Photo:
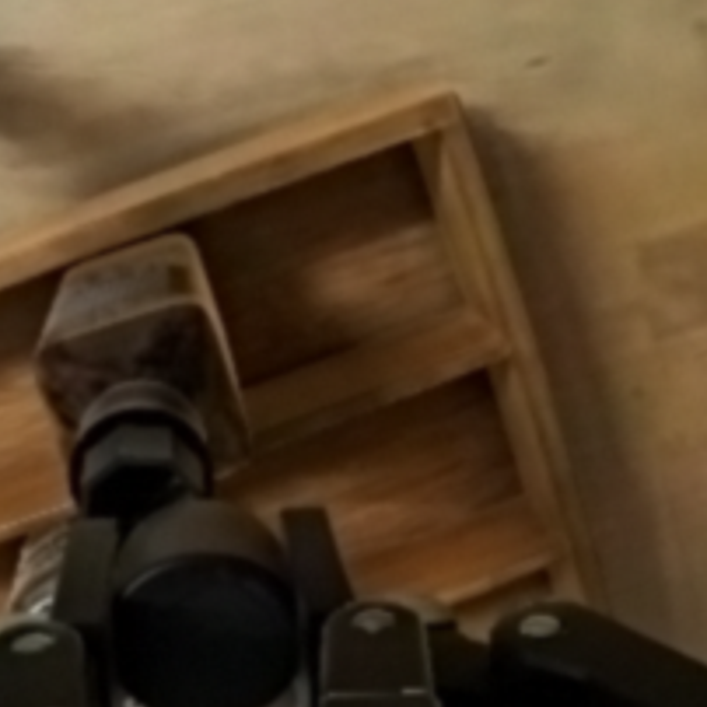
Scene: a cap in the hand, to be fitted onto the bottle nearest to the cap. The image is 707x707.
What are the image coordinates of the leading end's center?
(201,578)
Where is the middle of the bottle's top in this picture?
(140,515)
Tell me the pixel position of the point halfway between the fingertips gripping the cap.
(202,571)
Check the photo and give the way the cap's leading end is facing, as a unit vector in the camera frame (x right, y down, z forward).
[-0.03, -0.18, 0.98]
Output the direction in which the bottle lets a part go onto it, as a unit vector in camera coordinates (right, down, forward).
[-0.04, -0.19, 0.98]
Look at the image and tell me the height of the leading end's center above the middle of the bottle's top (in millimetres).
17.2 mm
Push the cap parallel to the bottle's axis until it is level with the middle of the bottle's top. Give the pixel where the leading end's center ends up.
(197,532)
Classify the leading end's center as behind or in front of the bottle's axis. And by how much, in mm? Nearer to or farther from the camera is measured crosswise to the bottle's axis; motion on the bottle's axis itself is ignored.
Behind, 3.4 mm
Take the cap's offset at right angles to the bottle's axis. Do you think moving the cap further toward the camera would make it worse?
No
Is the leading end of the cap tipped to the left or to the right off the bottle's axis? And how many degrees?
Right, 1°
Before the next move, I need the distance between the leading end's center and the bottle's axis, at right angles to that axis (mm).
9.7 mm
